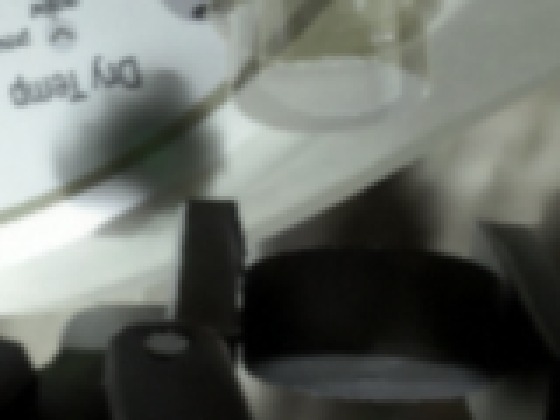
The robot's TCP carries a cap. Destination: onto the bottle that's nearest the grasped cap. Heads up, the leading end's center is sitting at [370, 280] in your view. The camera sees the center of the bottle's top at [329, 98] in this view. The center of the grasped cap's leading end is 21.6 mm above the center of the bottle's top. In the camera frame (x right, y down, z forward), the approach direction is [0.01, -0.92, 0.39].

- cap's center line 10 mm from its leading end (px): [369, 364]
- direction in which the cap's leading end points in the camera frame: [0.08, -0.93, 0.36]
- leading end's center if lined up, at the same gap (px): [338, 270]
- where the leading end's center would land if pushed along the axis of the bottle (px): [360, 112]

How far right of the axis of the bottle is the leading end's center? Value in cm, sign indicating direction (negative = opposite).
0.4

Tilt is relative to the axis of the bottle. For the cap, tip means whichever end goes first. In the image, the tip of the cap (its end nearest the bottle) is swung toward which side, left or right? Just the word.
right

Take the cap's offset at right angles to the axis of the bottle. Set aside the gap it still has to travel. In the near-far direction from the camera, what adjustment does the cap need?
Move it nearer the camera.
